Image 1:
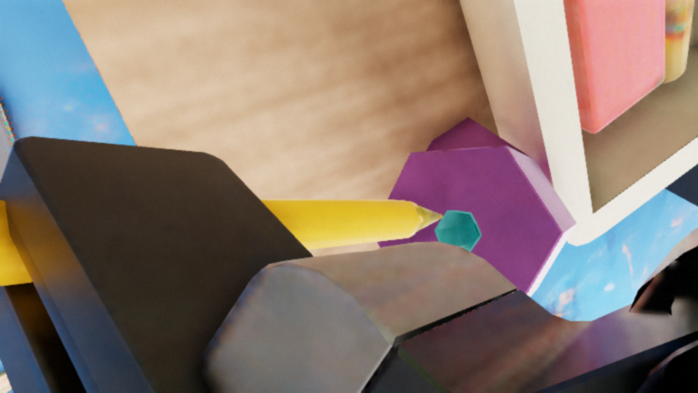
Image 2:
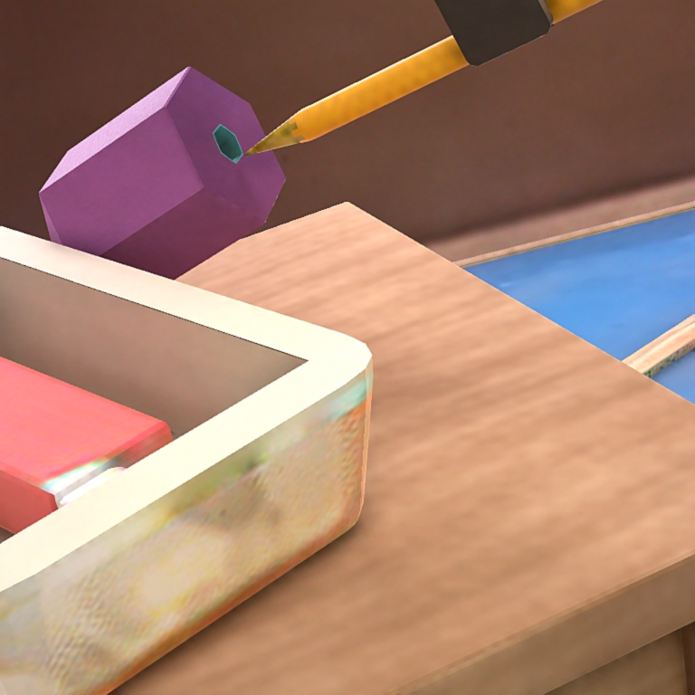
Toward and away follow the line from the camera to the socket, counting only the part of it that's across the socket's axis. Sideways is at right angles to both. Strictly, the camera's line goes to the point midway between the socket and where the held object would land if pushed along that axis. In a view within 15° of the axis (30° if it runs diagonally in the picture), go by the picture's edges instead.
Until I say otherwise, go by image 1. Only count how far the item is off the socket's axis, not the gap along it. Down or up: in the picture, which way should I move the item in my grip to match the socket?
down
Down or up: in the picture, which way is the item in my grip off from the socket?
up
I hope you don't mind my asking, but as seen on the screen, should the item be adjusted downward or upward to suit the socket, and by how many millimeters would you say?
Downward, 4.4 mm
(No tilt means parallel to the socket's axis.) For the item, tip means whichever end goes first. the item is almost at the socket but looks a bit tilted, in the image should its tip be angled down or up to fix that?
its tip should be angled up.
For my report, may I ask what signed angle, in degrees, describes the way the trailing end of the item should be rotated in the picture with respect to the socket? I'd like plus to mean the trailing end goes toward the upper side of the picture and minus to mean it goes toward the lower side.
-2°
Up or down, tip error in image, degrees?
Down 2°
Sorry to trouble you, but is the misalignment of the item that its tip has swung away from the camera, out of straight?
No
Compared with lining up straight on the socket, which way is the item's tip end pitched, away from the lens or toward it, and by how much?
Toward the lens, 8°
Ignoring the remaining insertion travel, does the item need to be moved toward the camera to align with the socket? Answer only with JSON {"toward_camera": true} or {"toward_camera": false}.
{"toward_camera": true}
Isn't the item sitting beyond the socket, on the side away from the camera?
Yes
